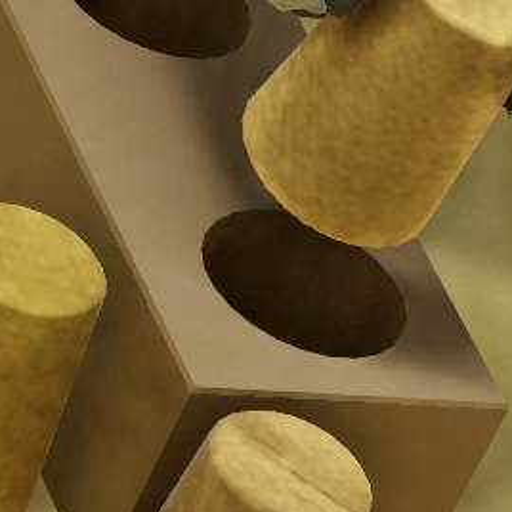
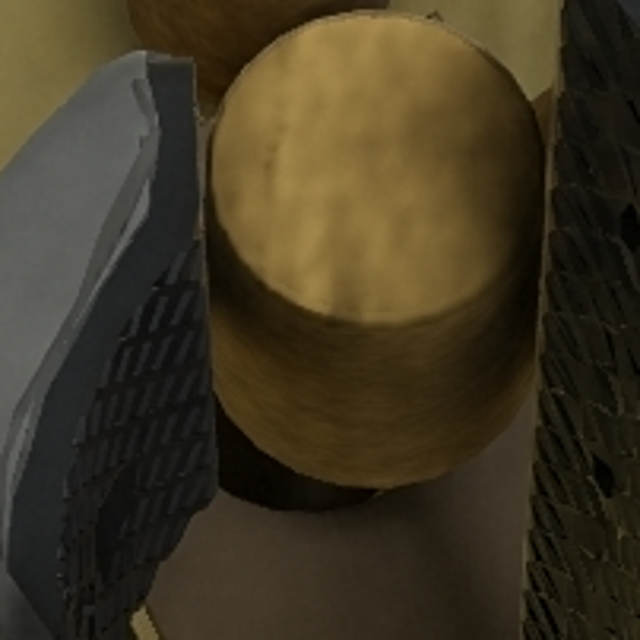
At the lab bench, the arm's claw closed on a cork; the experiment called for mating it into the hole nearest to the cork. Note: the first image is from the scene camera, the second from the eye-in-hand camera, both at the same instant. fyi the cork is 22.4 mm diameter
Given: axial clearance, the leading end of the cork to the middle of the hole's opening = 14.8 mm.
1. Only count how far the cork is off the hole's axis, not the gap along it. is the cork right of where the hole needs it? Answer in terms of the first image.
no
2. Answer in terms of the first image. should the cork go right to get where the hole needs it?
yes
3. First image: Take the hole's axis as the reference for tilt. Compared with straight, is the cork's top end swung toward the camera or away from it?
The top end is swung toward the camera.
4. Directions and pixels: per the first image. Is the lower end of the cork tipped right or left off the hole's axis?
left
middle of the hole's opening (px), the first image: [304, 283]
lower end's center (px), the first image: [334, 166]
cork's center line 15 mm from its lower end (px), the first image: [404, 74]
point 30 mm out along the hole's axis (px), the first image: [414, 66]
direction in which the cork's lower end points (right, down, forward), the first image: [-0.49, 0.59, 0.64]
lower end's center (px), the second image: [372, 318]
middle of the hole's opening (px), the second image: [305, 345]
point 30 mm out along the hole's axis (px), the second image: [361, 273]
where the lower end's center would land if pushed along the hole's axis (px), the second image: [343, 349]
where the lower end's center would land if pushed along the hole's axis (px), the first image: [281, 272]
